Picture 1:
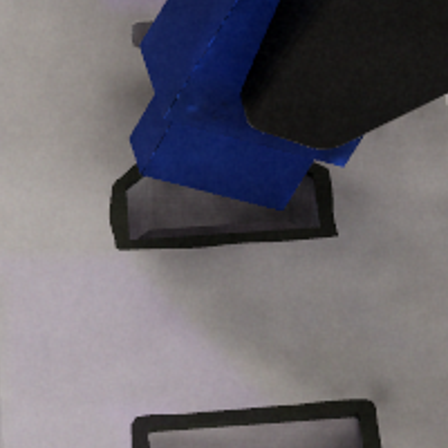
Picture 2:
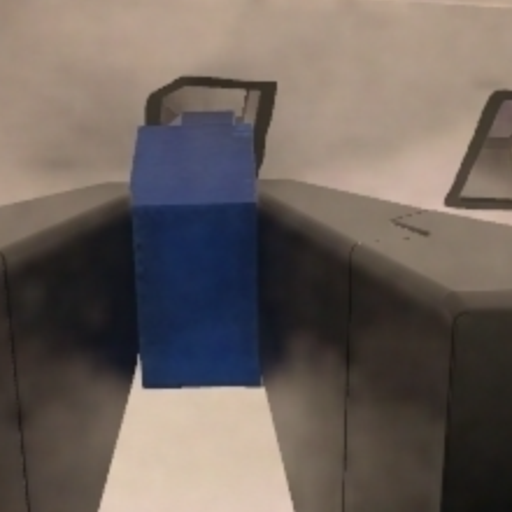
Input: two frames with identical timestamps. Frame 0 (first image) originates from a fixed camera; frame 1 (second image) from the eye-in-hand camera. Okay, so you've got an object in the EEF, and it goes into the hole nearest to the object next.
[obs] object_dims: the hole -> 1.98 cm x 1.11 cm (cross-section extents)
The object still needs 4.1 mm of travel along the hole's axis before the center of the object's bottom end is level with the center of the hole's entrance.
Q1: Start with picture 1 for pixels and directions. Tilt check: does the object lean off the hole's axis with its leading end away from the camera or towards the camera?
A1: towards
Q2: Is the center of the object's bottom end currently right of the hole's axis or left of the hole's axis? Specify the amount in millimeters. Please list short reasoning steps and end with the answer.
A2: Leading end at (204, 168), hole at (221, 198)
Gap along the axis ≈ 4.1 mm
Pushed straight in, it lands at (204, 198)
Its miss has a component of 16.7 px left
Scale that way ≈ 9.65 px/mm
Offset = 16.7 / 9.65 = 1.7 mm
Answer: 1.7 mm left
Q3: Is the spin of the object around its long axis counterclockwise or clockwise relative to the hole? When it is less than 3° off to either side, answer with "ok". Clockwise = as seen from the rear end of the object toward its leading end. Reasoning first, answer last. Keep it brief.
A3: Across its leading end, its midline runs from (132, 150) to (274, 186)
Matched to the hole, that would run from (130, 143) to (276, 193)
So it's rolled about 8° counterclockwise
Answer: counterclockwise
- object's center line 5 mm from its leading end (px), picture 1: (225, 132)
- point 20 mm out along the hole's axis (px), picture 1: (218, 49)
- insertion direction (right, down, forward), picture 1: [-0.02, 0.75, 0.66]
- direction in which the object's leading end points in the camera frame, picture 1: [-0.48, 0.73, 0.49]
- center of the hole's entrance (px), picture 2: (205, 140)
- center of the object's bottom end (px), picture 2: (202, 177)
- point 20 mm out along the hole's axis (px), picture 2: (204, 289)
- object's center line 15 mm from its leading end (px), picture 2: (198, 241)
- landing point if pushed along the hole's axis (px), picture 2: (202, 148)
